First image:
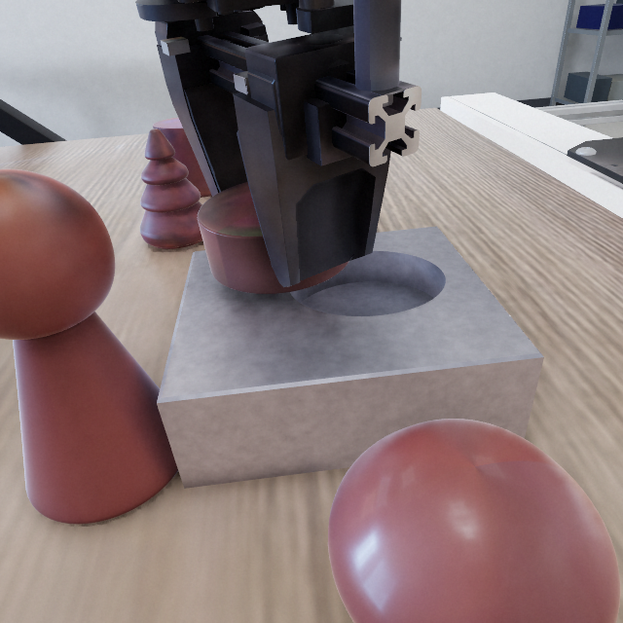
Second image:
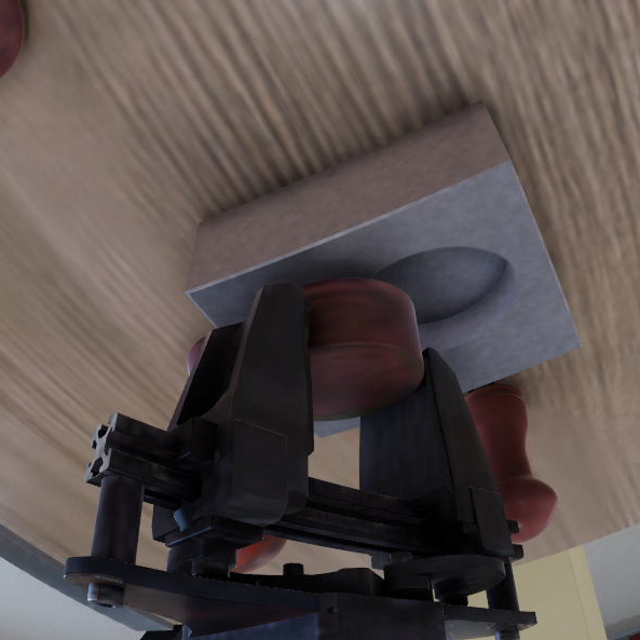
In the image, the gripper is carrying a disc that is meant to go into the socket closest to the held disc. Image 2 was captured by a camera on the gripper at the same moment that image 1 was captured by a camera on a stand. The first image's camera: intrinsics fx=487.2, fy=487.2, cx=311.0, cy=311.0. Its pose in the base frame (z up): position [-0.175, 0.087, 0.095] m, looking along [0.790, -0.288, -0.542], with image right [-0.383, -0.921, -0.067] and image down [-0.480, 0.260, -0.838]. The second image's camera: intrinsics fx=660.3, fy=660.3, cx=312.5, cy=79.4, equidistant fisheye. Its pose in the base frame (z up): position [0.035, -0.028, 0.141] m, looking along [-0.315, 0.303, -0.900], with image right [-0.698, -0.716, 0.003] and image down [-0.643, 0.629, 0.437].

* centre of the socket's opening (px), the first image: (366, 280)
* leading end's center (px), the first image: (281, 259)
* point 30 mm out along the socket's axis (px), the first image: (365, 173)
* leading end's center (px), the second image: (330, 322)
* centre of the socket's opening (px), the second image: (433, 305)
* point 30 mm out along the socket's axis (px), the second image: (452, 402)
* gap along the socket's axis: 3.8 mm
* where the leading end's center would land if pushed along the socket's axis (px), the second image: (330, 311)
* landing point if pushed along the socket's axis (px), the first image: (282, 271)
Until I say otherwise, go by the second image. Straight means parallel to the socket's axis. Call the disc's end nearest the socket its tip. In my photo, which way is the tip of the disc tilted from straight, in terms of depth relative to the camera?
Toward the camera
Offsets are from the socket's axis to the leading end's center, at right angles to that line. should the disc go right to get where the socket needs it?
yes
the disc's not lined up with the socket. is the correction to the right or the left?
to the right
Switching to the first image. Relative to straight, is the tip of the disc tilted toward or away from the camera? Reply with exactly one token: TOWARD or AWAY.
AWAY
